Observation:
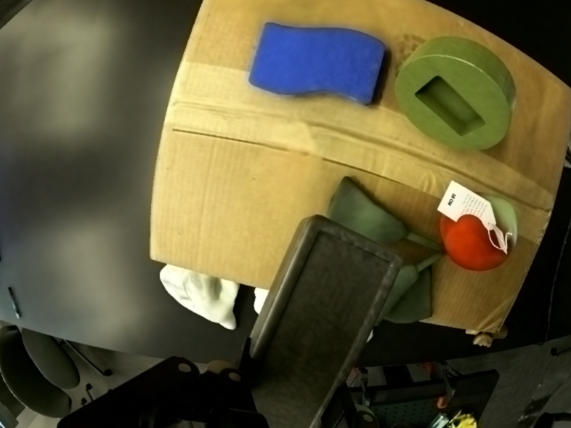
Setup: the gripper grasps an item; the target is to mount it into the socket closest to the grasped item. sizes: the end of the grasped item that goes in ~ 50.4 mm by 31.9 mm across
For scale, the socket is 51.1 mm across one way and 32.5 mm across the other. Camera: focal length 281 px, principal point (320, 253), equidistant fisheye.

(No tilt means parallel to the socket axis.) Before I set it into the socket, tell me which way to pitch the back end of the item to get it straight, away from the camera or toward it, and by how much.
Toward the camera by 7.7°
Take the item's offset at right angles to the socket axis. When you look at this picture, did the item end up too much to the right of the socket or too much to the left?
left
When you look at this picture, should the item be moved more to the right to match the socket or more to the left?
right
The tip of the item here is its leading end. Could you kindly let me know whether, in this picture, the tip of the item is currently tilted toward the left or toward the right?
The tip is tilted toward the left.
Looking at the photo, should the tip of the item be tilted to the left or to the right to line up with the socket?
To the right.
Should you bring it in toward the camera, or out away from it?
Out away from it
